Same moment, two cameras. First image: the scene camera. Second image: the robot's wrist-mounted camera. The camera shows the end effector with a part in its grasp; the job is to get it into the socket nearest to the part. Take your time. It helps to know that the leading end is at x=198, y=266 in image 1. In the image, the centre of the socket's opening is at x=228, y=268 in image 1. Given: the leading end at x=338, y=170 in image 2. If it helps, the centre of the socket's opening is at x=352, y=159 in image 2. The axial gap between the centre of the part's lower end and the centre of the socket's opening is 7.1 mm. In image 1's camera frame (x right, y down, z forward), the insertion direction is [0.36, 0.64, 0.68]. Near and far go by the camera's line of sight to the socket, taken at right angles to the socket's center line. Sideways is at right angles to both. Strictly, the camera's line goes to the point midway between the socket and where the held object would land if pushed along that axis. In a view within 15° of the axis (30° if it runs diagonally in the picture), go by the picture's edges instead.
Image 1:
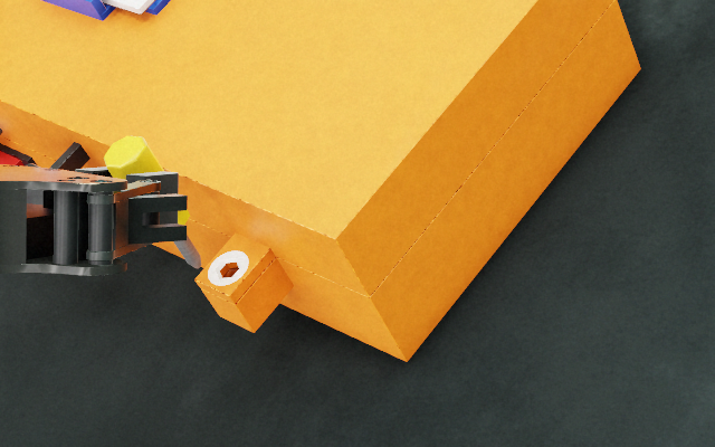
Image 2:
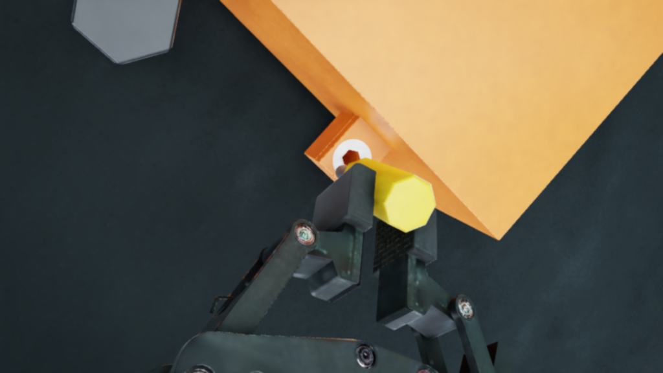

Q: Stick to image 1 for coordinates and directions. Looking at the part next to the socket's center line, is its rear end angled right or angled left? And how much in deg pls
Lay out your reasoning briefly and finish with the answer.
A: Leading end at x=198, y=266
50 mm back along its center line: x=132, y=163
If it were straight, that would be at x=130, y=167
The difference has a component of 3.3 px right
At about 3.21 px/mm, that's 3.3 / 3.21 = 1.0 mm
Its rear end leans asin(1.0 / 50) = 1° that way, so its leading end points left
Final answer: Right, 1 deg
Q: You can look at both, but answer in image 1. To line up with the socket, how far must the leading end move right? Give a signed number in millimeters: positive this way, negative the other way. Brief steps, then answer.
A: Leading end at x=198, y=266, socket at x=228, y=268
Gap along the axis ≈ 7.1 mm
Pushed straight in, it lands at x=207, y=279
Its miss has a component of 23.4 px left
Scale that way ≈ 2.99 px/mm
Offset = 23.4 / 2.99 = 7.8 mm
Final answer: 7.8
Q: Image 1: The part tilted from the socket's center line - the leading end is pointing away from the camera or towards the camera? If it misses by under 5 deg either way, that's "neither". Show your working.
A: If it were straight, the part would be seen about 49° from end-on
It's seen about 50° from end-on
Its rear end leans 50 - 49 = 1° away from the camera, so its leading end points towards the camera
Final answer: neither
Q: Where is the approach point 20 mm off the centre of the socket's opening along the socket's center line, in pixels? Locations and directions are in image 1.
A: x=202, y=230
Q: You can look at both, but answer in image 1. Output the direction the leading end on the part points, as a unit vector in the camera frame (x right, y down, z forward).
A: [0.35, 0.66, 0.66]
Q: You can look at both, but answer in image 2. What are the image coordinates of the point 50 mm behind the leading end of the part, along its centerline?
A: x=401, y=199
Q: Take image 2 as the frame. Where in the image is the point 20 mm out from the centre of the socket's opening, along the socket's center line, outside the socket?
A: x=373, y=169
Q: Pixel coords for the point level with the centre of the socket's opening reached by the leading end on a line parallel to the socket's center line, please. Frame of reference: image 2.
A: x=332, y=166
